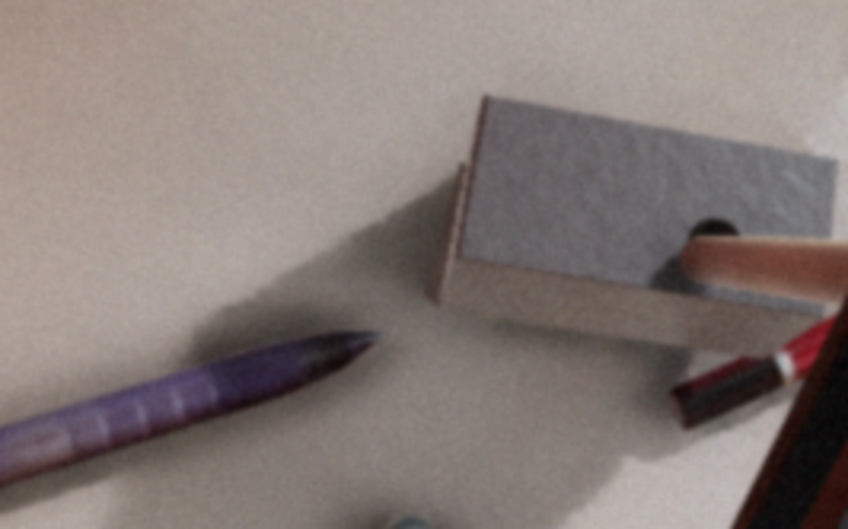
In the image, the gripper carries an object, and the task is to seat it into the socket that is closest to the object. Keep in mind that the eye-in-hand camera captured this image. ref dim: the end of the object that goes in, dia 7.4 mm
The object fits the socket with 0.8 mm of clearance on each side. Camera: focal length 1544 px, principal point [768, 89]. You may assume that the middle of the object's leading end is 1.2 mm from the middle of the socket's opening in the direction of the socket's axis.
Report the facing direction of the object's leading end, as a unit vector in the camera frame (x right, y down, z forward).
[-0.26, 0.08, 0.96]

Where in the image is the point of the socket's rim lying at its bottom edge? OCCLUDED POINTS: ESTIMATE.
[714, 273]

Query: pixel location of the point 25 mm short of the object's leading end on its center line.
[739, 262]

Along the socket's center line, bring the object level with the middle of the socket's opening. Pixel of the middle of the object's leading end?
[699, 260]

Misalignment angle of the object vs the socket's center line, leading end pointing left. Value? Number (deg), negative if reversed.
0.8

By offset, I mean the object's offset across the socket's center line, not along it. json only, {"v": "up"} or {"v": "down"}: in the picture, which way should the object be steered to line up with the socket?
{"v": "up"}

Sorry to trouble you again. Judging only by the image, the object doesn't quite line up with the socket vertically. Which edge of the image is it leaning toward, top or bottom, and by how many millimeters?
Bottom, 2.6 mm

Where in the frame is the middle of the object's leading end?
[700, 259]

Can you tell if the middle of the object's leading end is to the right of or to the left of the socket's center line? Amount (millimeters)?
2.5 mm left

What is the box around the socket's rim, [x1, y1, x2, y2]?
[687, 218, 742, 273]

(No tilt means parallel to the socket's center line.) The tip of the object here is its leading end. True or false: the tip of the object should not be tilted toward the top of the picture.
True

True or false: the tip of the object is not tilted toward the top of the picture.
False

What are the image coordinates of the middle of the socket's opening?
[715, 245]
